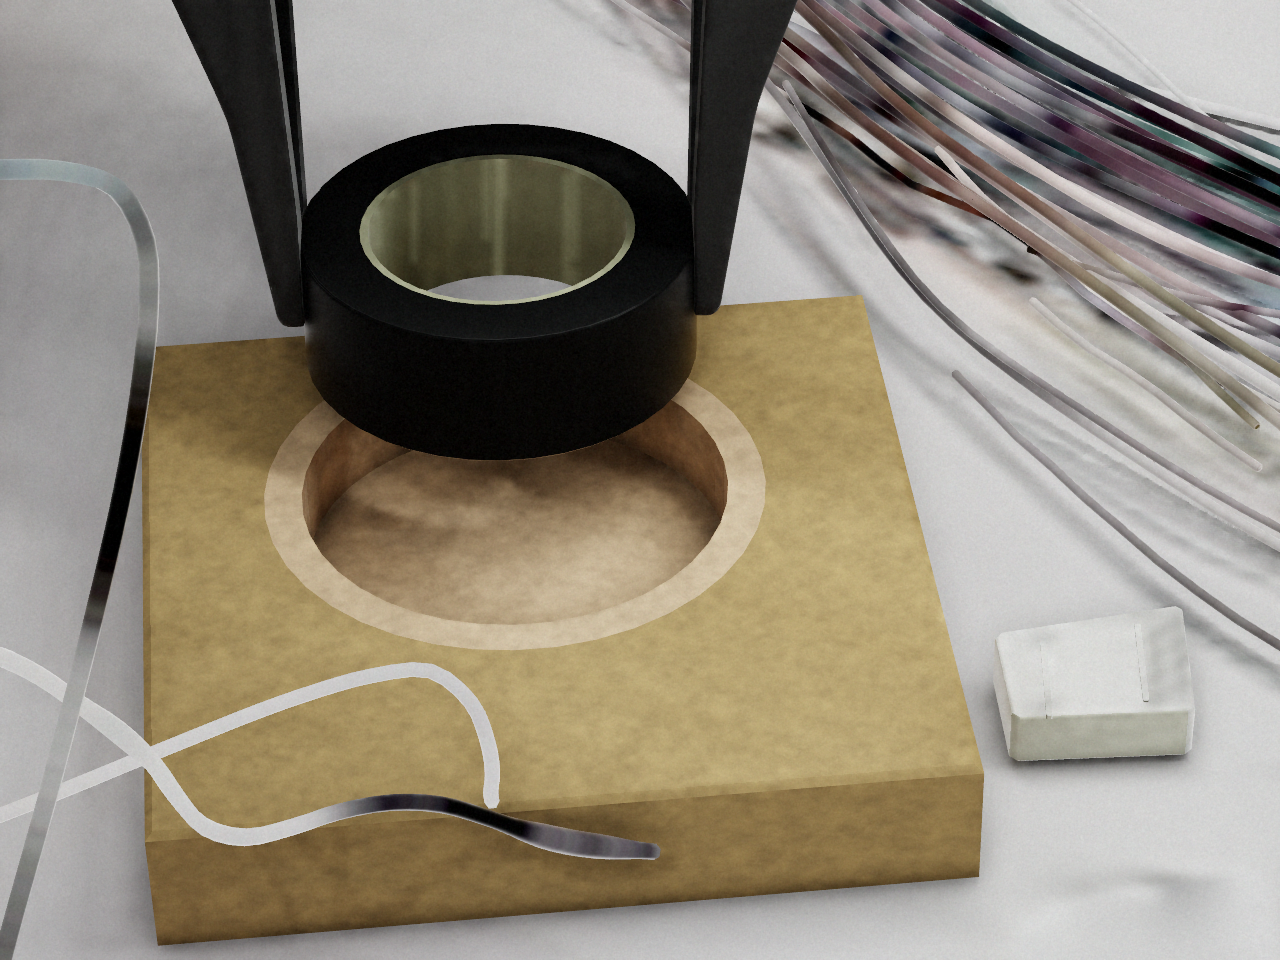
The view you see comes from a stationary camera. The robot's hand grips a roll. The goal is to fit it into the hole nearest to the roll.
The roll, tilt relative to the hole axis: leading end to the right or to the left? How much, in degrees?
0°
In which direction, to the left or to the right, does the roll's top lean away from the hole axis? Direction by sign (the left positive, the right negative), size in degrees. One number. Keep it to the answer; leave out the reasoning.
0
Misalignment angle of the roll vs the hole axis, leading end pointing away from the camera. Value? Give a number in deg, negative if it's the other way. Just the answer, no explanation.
-1
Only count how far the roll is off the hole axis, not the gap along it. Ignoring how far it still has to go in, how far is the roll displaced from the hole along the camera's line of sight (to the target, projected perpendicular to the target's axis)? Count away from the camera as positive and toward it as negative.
+29.5 mm
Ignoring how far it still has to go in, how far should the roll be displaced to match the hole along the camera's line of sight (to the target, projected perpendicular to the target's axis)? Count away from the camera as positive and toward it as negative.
-29.5 mm
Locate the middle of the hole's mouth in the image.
[515, 487]
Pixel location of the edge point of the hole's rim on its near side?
[521, 624]
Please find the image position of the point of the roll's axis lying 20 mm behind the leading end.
[497, 232]
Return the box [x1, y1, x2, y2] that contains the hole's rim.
[302, 361, 727, 624]
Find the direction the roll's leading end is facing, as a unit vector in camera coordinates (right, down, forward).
[0.01, 0.80, 0.60]
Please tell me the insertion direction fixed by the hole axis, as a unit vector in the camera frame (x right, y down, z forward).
[0.02, 0.79, 0.62]
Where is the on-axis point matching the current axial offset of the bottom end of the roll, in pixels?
[514, 469]
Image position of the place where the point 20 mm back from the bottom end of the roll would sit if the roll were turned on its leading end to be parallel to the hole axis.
[496, 234]
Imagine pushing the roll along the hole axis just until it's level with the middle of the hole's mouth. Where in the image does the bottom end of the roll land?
[502, 364]
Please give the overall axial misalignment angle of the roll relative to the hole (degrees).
1°
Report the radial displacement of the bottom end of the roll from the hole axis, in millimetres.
29.6 mm
